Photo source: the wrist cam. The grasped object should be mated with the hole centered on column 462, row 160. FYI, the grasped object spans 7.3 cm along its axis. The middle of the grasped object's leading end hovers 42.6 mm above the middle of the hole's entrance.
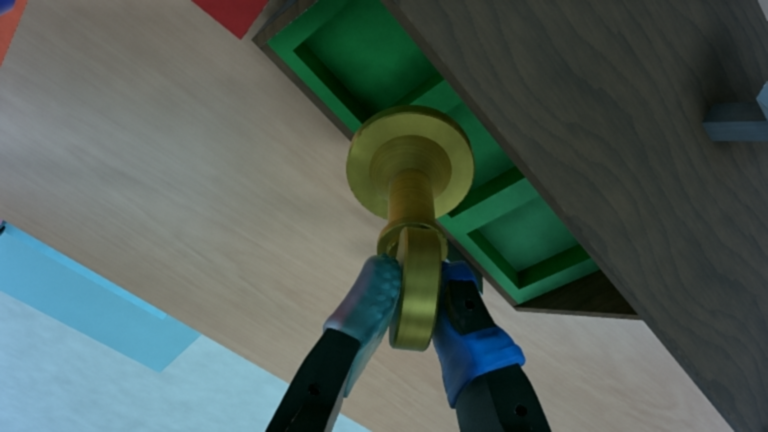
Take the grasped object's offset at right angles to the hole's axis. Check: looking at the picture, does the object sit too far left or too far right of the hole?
Too far left
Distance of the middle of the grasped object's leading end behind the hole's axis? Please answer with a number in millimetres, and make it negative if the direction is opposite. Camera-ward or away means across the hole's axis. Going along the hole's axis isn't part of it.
-26
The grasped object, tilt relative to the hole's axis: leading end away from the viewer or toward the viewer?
Away
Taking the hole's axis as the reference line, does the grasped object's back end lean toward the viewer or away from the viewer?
Toward
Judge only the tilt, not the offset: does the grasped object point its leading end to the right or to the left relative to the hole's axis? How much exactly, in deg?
6° left
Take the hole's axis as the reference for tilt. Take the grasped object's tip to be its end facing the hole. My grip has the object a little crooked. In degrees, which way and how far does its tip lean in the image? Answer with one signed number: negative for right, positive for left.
6°
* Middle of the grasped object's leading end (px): (409, 162)
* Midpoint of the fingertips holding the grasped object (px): (414, 261)
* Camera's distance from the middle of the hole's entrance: 22.7 cm
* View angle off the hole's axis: 33°
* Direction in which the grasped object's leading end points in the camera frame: [0.03, -0.57, 0.82]
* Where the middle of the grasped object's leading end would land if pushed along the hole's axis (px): (420, 100)
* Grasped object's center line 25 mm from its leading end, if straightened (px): (401, 211)
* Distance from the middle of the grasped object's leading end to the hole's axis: 32 mm
